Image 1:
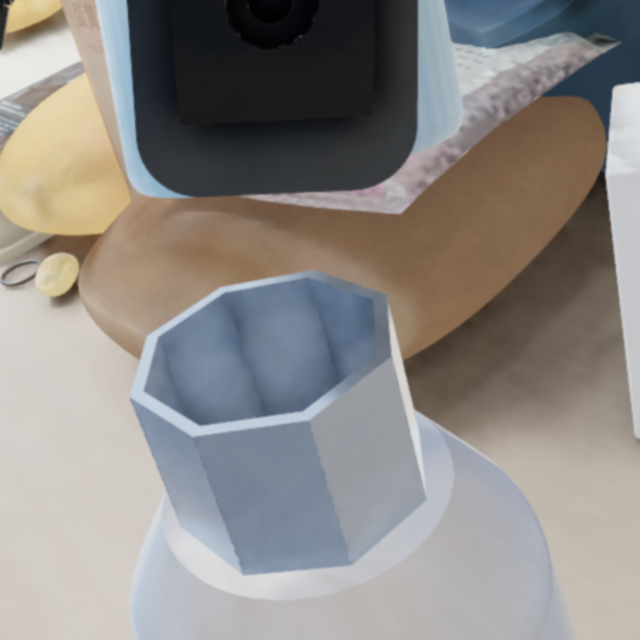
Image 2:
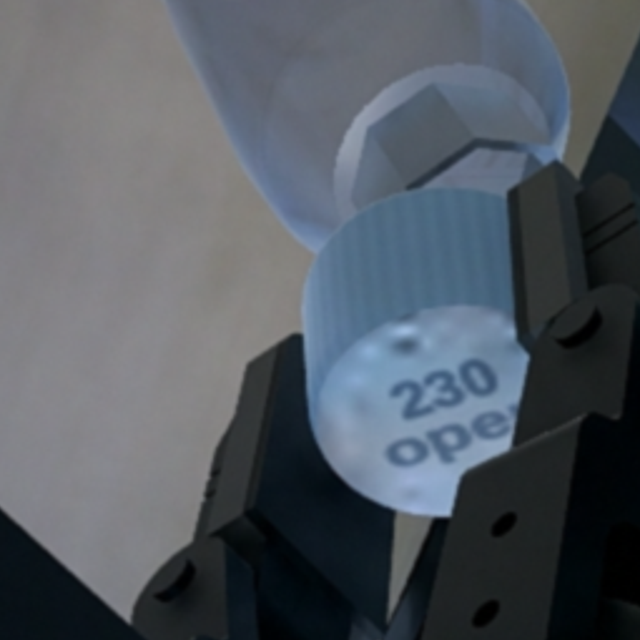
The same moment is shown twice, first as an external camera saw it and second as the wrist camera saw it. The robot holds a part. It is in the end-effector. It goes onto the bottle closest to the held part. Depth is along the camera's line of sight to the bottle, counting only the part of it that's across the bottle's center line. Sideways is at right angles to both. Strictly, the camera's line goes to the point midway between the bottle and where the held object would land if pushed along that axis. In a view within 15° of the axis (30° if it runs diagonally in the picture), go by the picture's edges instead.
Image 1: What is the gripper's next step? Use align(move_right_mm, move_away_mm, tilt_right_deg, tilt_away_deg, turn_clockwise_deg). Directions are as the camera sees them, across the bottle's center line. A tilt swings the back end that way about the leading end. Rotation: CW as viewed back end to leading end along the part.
align(-8.7, -8.2, -5, -14, 0)
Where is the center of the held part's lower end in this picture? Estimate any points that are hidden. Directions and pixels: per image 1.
[292, 155]
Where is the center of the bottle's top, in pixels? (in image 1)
[258, 345]
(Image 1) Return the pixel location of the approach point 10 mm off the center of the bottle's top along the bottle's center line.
[232, 263]
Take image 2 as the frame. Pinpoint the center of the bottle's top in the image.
[489, 231]
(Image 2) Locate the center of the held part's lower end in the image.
[441, 297]
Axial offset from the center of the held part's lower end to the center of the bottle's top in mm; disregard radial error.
15.8 mm
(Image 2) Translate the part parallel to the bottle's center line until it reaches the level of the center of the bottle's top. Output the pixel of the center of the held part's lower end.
[403, 237]
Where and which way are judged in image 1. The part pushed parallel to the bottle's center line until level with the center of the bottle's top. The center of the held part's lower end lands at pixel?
[327, 284]
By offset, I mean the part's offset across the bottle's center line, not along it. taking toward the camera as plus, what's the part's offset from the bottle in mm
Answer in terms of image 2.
+6.8 mm
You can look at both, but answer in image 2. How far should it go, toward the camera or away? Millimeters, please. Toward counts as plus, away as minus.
-6.8 mm
